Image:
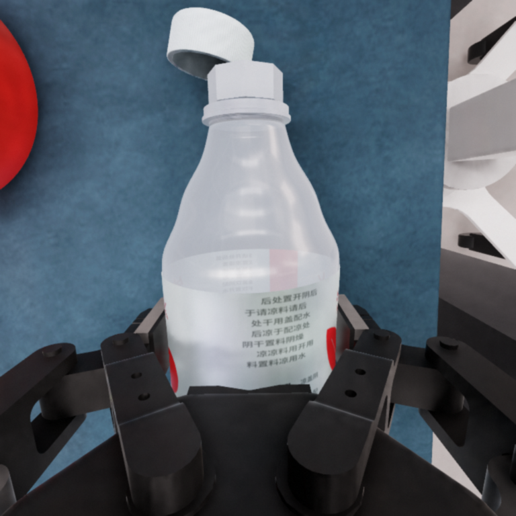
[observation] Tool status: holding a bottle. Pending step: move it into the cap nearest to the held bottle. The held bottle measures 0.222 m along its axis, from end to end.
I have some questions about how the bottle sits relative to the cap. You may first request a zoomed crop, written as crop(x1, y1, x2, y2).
crop(110, 0, 420, 310)
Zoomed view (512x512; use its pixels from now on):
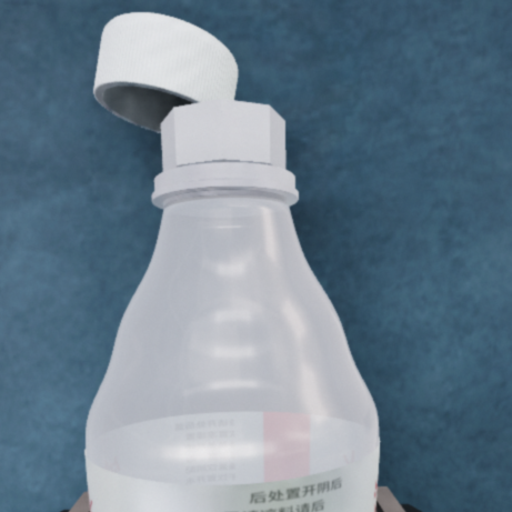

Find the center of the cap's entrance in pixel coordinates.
(162, 113)

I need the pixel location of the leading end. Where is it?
(223, 121)

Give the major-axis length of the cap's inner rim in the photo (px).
123 px

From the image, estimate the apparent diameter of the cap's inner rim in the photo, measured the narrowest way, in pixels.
38 px

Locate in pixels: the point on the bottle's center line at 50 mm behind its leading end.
(229, 357)

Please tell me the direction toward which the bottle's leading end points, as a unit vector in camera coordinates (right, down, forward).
[-0.02, -0.98, -0.21]

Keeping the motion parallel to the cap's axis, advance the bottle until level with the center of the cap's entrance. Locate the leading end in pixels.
(225, 106)

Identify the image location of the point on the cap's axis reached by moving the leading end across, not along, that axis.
(160, 127)

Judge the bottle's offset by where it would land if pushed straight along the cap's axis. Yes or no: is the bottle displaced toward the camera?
Yes

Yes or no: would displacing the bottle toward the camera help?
No

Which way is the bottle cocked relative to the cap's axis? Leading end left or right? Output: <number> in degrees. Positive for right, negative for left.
-13

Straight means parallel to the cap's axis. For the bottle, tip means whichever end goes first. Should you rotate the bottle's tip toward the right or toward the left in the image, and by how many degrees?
Toward the right, 13°
